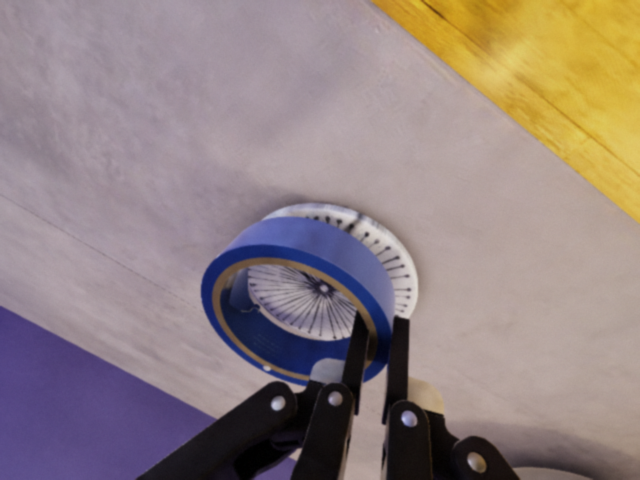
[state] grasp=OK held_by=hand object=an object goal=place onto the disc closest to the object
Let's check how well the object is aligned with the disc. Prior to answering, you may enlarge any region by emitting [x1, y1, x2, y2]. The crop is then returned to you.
[120, 50, 460, 390]
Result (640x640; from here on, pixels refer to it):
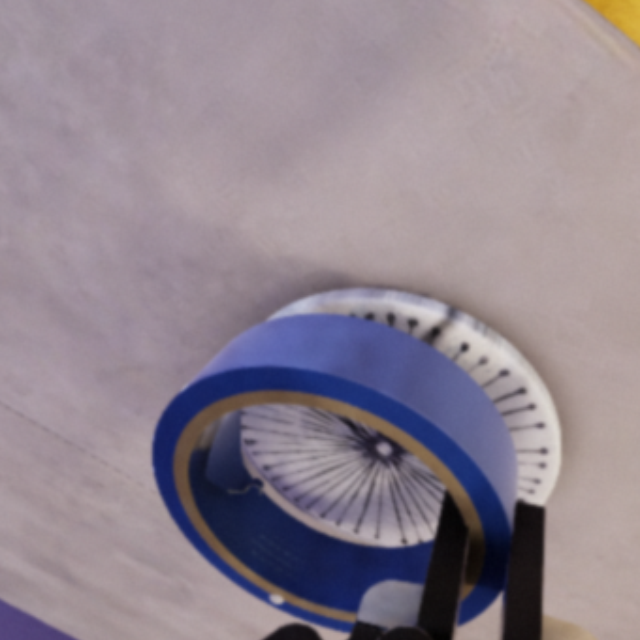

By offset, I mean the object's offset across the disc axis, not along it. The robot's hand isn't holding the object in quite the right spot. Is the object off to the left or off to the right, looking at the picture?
It's off to the left.

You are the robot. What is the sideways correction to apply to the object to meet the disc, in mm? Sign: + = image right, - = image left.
+8.1 mm

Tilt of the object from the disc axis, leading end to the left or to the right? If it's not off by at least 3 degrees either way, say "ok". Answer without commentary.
ok

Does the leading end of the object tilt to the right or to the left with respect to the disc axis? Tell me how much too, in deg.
1.9 degrees right

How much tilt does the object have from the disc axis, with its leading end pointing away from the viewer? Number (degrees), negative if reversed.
2.8

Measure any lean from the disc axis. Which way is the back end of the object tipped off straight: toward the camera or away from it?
The back end is tipped toward the camera.

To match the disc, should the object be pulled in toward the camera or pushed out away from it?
Pushed out

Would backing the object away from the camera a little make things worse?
No

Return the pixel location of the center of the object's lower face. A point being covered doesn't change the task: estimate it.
(349, 459)

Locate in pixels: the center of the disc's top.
(382, 447)

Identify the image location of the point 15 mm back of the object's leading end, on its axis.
(331, 497)

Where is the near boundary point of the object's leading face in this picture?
(395, 327)

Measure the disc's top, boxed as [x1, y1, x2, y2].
[227, 299, 560, 553]

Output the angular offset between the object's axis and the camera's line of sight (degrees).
47.1

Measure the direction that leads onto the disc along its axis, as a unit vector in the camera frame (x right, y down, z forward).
[0.25, -0.57, 0.78]

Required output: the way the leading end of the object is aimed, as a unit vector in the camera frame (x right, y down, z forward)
[0.27, -0.52, 0.81]

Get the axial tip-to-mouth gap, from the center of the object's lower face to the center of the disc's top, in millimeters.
11.1

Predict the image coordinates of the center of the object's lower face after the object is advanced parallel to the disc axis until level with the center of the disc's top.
(359, 433)

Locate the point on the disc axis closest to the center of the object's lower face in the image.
(373, 474)
